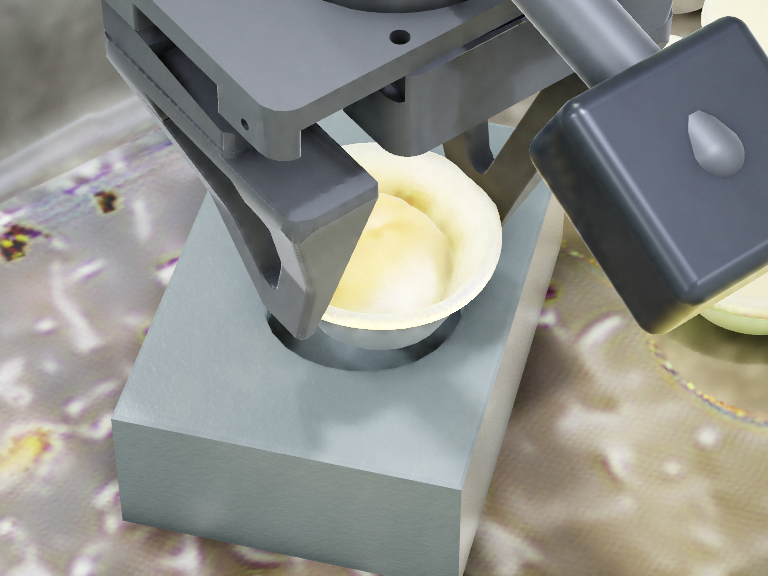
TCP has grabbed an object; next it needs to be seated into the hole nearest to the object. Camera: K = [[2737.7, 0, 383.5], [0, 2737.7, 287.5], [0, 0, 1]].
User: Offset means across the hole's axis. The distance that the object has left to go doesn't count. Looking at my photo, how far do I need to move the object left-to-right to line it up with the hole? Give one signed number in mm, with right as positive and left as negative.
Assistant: -3.4 mm
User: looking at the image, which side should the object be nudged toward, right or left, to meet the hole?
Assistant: left
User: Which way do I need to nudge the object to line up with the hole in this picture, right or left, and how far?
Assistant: Left, 3.4 mm
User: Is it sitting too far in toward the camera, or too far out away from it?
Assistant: Too far in toward the camera
